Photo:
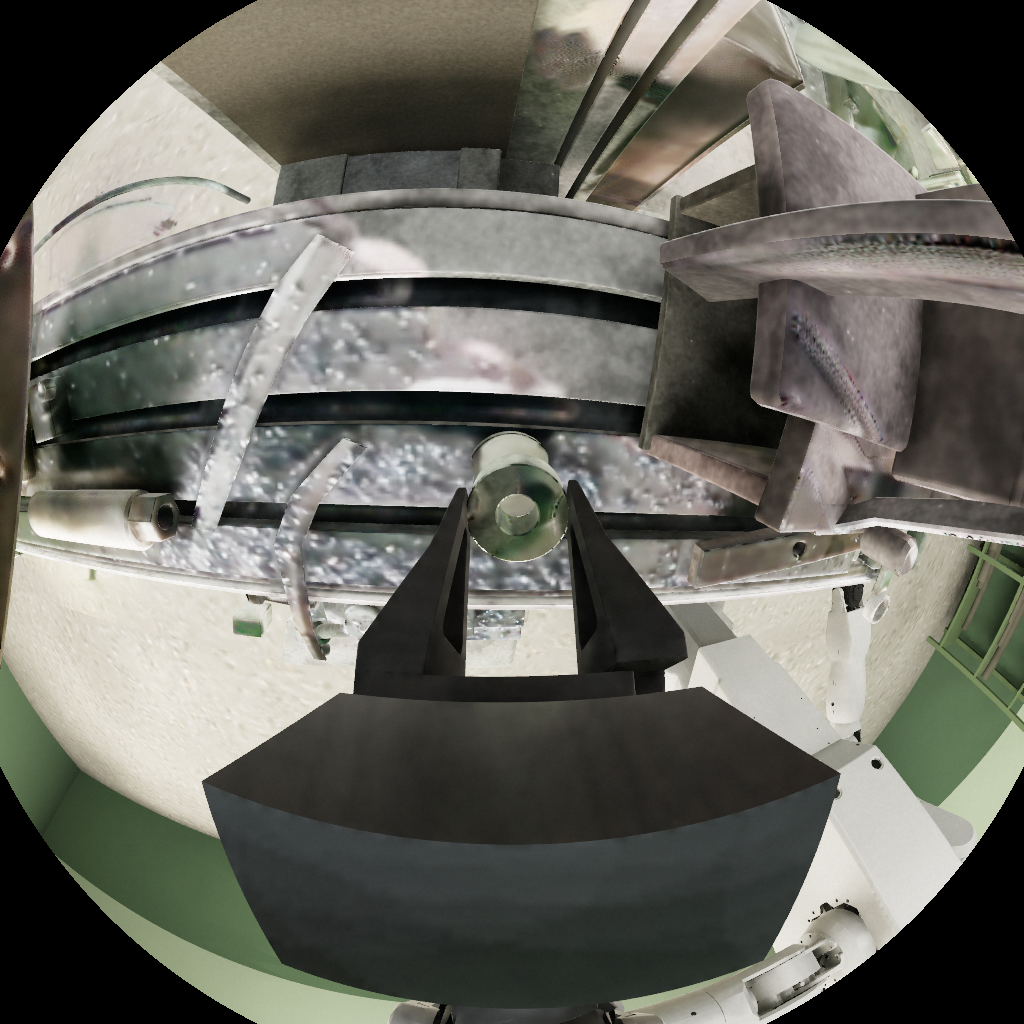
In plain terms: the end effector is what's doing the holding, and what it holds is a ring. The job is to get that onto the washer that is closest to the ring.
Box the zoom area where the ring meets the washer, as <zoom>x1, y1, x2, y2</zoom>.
<zoom>400, 420, 570, 590</zoom>
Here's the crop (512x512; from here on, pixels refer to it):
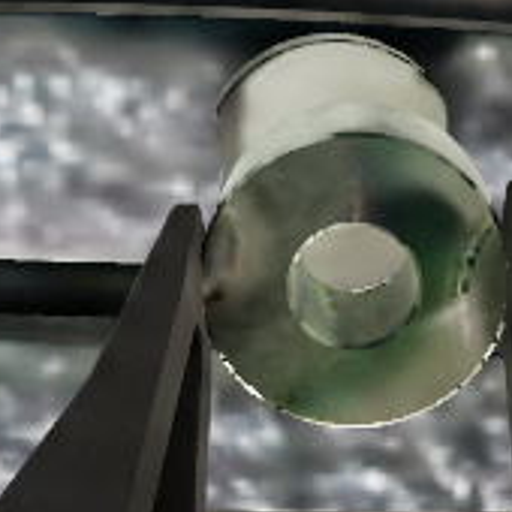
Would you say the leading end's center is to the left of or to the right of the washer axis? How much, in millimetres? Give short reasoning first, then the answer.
Leading end at (354, 238), washer at (334, 171)
Gap along the axis ≈ 36.7 mm
Pushed straight on, it lands at (332, 169)
Its miss has a component of 0.8 px to the left
Scale that way ≈ 5.8 px/mm
Offset = 0.8 / 5.8 = 0.1 mm
=> left, 0.1 mm
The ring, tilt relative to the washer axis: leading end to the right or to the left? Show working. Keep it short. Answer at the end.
Leading end at (354, 238)
20 mm back along its center line: (354, 285)
If it were straight, that would be at (370, 289)
The difference has a component of 14.5 px to the left
At about 7.84 px/mm, that's 14.5 / 7.84 = 1.8 mm
Its back end leans asin(1.8 / 20) = 5° that way, so its leading end points to the right
=> right
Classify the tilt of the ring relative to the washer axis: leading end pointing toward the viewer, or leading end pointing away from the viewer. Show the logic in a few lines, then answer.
Leading end at (354, 238)
20 mm back along its center line: (354, 285)
If it were straight, that would be at (370, 289)
The difference has a component of 8.3 px toward the viewer
At about 7.26 px/mm, that's 8.3 / 7.26 = 1.1 mm
Its back end leans asin(1.1 / 20) = 3° that way, so its leading end points away from the viewer
=> away
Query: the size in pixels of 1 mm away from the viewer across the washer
5.5
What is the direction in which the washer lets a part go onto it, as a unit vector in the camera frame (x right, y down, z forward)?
[-0.09, -0.36, 0.93]
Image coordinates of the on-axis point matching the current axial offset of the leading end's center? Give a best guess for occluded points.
(356, 241)
